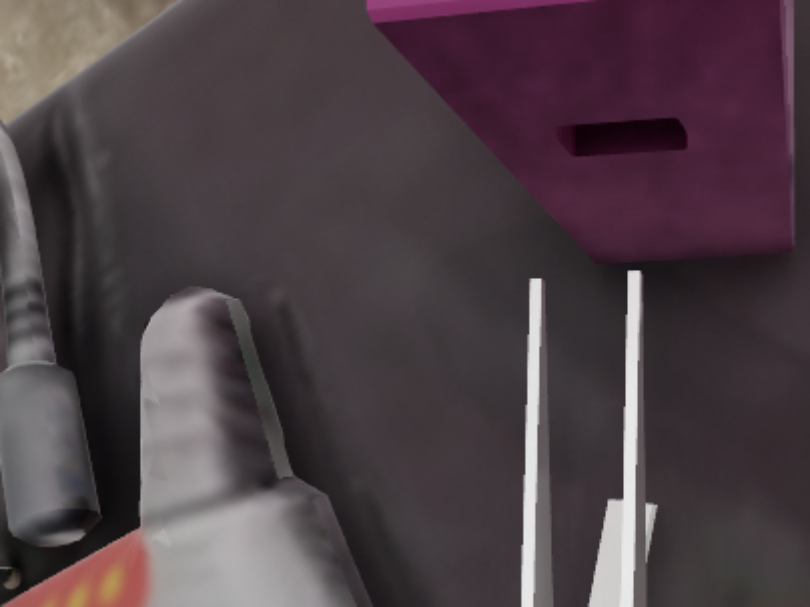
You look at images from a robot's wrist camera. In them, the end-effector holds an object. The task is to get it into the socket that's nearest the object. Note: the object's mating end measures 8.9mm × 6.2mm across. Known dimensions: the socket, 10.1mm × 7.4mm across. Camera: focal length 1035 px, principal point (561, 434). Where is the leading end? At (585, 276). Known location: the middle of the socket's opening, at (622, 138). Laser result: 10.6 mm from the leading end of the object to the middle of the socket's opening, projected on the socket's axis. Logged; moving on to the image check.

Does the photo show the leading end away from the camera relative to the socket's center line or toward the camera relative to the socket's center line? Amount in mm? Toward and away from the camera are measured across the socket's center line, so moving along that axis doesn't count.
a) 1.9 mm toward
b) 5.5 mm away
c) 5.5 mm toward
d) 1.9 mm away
d

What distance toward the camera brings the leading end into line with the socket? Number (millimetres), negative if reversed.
1.9

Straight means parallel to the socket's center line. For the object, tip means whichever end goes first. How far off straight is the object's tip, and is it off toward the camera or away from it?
6°, away from the camera

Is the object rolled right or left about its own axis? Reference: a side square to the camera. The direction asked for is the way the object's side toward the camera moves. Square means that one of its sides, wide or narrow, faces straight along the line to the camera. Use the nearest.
Left

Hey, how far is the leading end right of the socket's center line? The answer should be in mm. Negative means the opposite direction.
-2.8

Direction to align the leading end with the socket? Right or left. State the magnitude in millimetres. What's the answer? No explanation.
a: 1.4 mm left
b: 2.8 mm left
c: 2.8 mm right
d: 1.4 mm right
c

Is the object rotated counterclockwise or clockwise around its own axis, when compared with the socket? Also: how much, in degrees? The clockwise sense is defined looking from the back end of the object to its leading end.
2 degrees counterclockwise

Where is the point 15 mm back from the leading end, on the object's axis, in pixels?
(585, 462)

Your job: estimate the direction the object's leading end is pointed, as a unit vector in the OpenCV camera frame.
[0.00, -0.99, 0.16]

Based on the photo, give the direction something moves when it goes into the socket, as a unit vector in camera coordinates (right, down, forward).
[0.01, -1.00, 0.05]

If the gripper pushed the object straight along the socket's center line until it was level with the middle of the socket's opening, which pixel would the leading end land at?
(586, 146)

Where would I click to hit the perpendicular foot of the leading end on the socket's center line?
(621, 271)

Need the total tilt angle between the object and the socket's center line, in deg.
6
